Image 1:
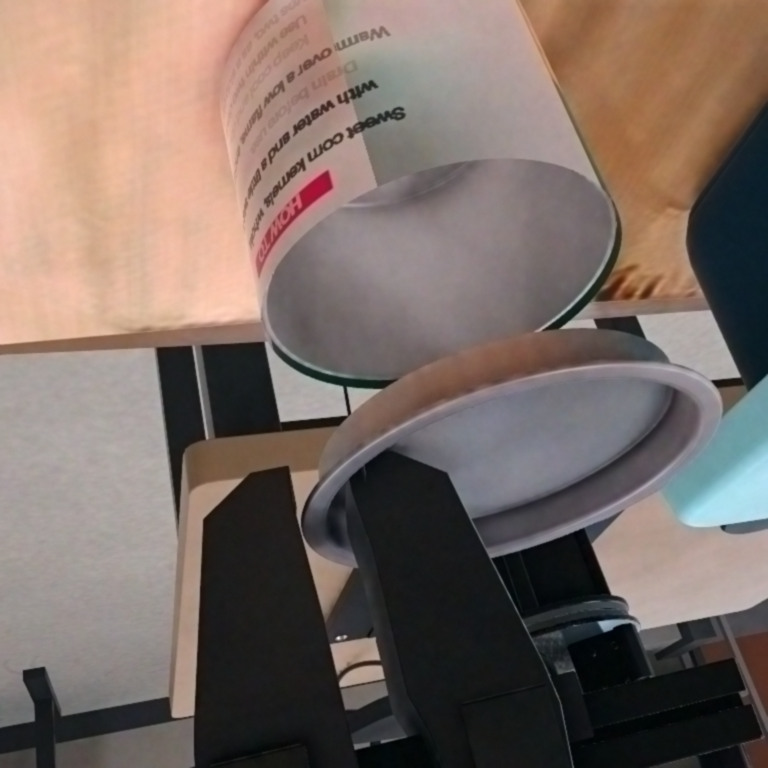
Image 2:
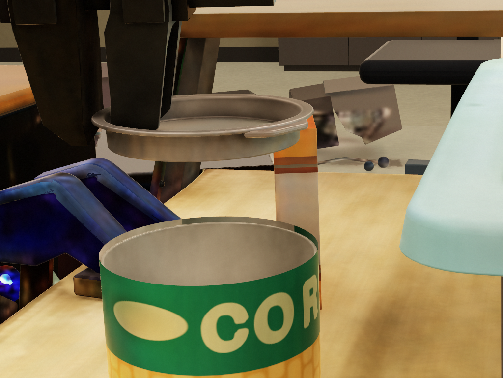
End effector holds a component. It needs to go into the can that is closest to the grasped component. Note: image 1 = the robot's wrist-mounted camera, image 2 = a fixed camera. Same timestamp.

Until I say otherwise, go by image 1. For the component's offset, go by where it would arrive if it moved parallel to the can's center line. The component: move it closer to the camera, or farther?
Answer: Farther
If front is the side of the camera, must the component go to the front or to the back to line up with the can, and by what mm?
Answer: To the back, 5 mm.
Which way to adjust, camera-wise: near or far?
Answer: Far.
